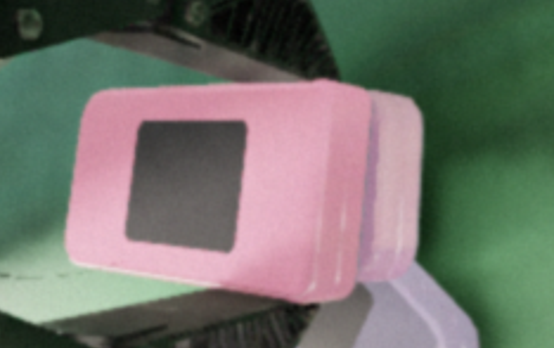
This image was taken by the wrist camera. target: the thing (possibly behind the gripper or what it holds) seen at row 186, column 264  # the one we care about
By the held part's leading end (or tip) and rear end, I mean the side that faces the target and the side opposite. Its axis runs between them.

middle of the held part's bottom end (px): (232, 185)
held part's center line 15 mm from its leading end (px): (184, 182)
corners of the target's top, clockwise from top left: (184, 113), (385, 86), (373, 285), (169, 263)
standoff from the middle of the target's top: 15 mm
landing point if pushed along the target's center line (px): (278, 188)

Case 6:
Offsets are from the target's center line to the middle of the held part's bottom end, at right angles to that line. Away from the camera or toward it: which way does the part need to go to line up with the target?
away

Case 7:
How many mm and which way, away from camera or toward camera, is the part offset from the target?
8 mm toward the camera.

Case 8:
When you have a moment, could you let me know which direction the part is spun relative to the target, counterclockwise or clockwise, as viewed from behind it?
Clockwise

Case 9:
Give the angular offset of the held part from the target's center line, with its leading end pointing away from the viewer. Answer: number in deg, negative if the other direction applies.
6.7

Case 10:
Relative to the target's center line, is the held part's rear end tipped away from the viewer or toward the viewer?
toward

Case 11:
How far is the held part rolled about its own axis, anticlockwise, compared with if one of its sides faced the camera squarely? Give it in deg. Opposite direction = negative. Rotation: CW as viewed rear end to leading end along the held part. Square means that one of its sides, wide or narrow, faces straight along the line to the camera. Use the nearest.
0.0
